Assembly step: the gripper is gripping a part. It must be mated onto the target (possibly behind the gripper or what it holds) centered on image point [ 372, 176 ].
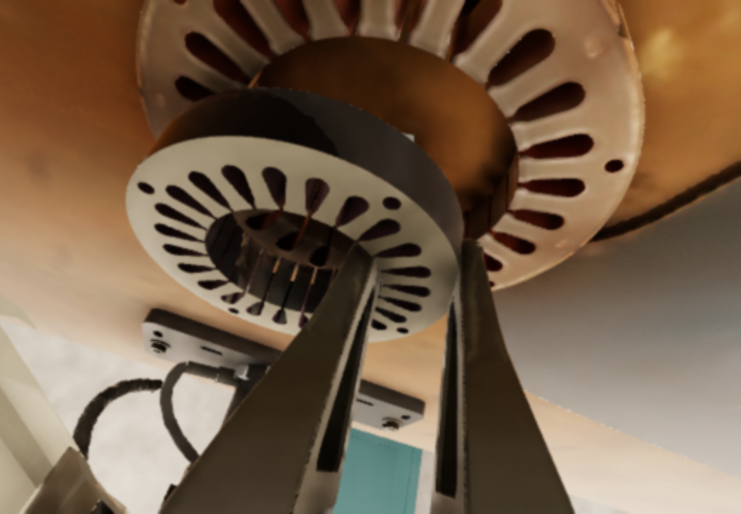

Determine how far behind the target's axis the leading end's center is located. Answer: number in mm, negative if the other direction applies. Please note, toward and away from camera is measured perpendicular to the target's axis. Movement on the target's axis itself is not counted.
+16.1
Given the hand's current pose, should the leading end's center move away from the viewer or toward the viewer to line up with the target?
Toward
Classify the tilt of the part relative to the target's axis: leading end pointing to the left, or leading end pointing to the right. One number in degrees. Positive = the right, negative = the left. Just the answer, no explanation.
-1
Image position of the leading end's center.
x=310, y=221
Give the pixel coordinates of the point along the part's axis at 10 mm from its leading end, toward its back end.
x=301, y=248
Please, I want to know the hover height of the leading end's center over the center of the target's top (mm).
9.7
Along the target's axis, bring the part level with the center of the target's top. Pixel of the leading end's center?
x=319, y=197
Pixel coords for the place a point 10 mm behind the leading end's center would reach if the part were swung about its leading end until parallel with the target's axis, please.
x=300, y=248
